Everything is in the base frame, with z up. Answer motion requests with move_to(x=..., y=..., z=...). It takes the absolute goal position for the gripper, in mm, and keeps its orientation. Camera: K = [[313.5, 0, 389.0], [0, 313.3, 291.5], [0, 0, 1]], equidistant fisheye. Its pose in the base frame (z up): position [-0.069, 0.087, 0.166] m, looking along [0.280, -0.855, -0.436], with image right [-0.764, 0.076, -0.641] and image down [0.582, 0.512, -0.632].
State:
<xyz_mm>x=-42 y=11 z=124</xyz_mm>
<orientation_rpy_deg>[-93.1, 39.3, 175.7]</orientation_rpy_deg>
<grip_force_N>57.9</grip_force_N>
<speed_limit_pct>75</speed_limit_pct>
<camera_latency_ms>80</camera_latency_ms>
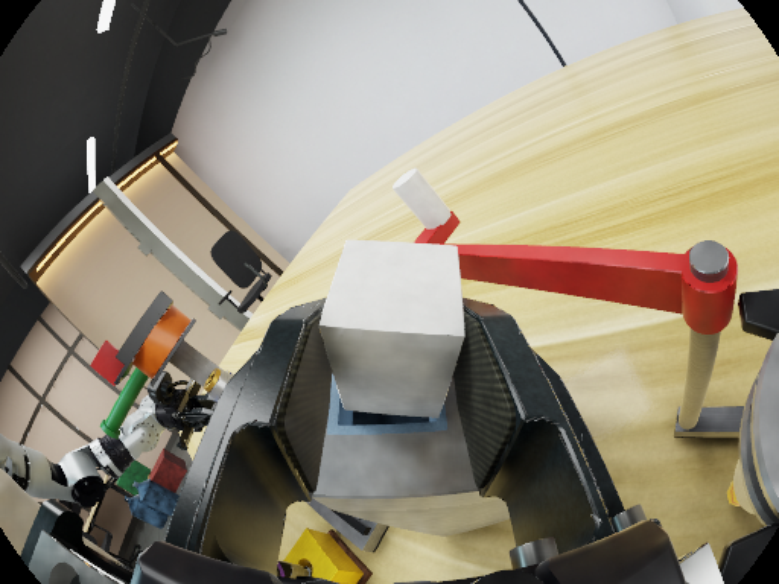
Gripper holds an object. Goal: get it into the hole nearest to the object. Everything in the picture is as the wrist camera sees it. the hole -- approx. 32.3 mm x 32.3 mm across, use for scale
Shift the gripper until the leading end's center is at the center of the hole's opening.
move_to(x=-37, y=12, z=124)
